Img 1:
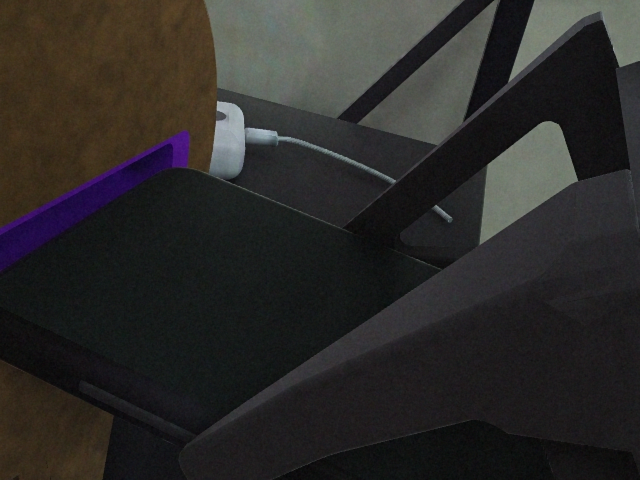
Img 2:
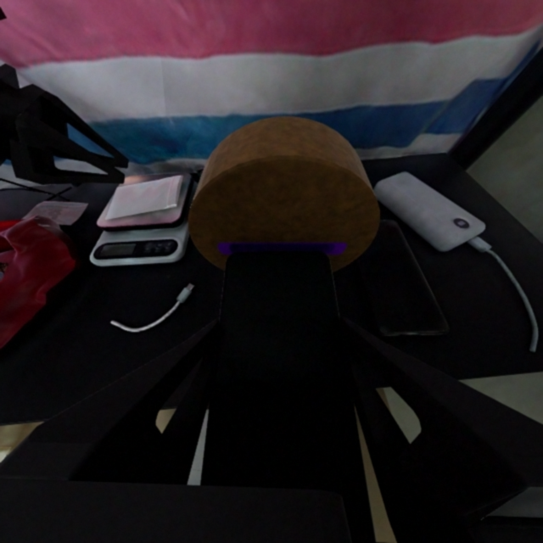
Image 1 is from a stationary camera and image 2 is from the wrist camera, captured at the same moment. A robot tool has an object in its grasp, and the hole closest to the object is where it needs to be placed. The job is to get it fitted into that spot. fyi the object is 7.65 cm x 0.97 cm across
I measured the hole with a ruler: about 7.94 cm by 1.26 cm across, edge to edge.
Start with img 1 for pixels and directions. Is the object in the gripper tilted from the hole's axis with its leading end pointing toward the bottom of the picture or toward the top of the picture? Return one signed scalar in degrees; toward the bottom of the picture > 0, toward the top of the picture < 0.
-3
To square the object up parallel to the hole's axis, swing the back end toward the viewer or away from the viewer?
toward
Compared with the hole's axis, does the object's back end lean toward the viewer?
no
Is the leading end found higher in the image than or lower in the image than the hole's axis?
lower
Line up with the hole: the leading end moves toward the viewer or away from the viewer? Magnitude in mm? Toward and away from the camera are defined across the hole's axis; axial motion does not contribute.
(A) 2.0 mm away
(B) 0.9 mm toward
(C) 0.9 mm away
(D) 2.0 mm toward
A
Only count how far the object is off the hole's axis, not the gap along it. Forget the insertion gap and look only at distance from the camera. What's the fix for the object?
Move it away from the camera.
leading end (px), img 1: (82, 229)
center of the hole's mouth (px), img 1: (79, 217)
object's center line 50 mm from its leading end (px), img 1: (291, 320)
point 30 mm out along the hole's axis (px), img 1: (199, 261)
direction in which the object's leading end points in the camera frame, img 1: [-0.91, -0.38, 0.16]
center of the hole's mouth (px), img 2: (281, 248)
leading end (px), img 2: (277, 252)
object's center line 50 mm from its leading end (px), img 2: (279, 321)
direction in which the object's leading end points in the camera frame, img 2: [-0.01, -0.92, 0.39]
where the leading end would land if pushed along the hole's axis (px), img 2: (277, 249)
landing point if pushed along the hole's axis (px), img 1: (70, 224)
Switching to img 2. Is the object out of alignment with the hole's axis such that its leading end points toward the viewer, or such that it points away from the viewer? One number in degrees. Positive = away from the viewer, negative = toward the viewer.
-5
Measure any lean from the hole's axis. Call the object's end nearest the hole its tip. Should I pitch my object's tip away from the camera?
Yes.
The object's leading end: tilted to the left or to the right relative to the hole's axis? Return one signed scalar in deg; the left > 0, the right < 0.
1
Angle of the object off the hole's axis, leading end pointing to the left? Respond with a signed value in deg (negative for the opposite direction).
1
